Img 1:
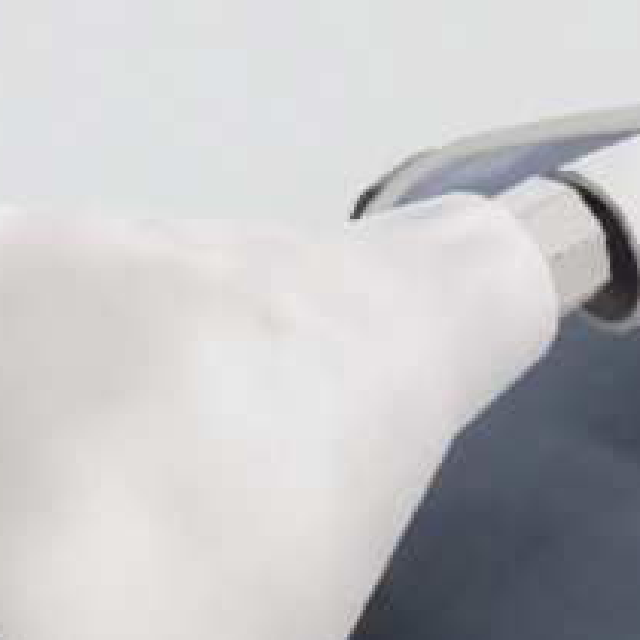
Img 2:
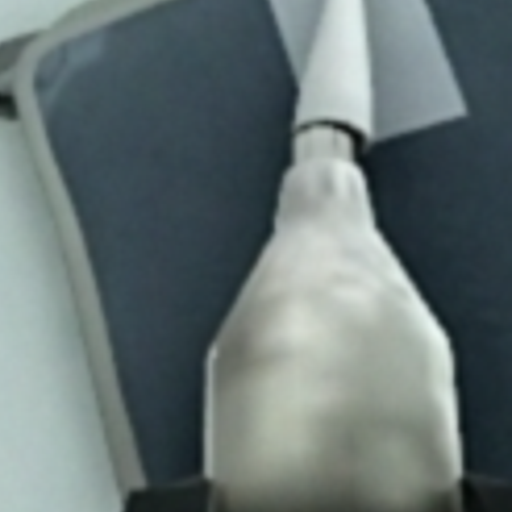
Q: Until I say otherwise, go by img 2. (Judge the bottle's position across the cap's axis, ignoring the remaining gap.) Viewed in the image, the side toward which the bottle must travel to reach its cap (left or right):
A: Right
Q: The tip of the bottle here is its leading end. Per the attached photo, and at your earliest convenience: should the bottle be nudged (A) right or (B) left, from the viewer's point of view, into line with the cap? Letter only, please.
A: A
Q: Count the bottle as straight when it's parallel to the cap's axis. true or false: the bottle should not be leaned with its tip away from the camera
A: true
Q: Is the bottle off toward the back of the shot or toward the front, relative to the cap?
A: Toward the front
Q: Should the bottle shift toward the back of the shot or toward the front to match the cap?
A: Toward the back
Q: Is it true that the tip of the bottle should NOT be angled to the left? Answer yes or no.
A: yes
